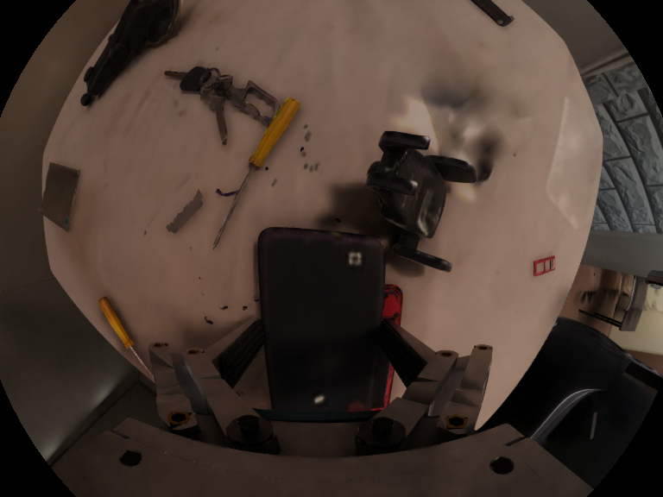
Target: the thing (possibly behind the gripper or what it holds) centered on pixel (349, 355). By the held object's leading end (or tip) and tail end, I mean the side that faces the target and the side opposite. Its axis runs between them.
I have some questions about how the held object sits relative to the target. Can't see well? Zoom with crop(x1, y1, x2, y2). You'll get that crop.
crop(150, 137, 510, 497)
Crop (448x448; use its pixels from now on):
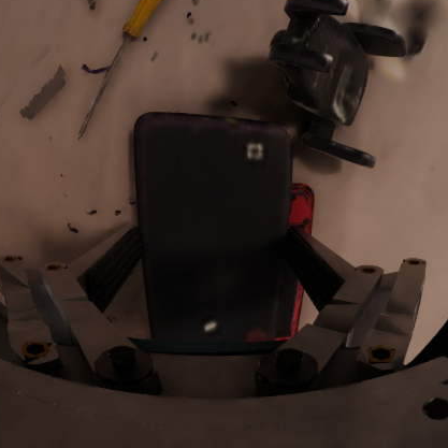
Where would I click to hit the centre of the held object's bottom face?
[212, 264]
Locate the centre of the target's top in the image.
[248, 271]
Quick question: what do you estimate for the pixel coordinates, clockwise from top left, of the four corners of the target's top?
[186, 189], [312, 188], [296, 330], [192, 334]
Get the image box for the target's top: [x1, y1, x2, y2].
[186, 188, 312, 334]
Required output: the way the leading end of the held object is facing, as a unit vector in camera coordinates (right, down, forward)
[-0.02, -0.10, 0.99]
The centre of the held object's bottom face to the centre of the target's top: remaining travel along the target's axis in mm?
14 mm
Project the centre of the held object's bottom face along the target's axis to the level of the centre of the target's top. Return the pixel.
[212, 253]
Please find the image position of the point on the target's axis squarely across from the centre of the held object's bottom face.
[250, 283]
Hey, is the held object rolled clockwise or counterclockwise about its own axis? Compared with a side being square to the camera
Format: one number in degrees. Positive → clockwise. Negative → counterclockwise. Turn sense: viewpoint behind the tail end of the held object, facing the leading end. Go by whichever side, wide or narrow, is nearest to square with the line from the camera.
-1
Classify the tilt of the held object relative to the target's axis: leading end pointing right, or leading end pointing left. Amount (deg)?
right, 1°
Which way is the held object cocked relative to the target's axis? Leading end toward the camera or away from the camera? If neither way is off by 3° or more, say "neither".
neither
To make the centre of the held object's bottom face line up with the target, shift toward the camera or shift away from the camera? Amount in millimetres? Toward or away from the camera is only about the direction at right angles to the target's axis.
away, 16 mm
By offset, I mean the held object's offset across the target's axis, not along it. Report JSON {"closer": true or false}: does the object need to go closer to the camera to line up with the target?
{"closer": false}
